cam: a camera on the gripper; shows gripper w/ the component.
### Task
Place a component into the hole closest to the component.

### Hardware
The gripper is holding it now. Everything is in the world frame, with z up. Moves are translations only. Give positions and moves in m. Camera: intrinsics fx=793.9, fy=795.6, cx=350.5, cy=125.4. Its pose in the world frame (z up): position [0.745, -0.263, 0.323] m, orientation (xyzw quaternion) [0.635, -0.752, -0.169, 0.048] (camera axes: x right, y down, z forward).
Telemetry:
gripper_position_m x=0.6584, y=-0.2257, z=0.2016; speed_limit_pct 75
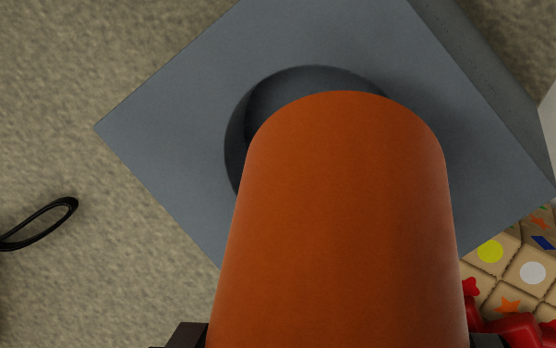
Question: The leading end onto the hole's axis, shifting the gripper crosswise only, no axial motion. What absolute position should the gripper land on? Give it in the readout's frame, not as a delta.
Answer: x=0.6556, y=-0.2144, z=0.2016

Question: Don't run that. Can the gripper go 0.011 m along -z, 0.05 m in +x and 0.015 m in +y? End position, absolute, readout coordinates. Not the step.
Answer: x=0.7084, y=-0.2107, z=0.1906
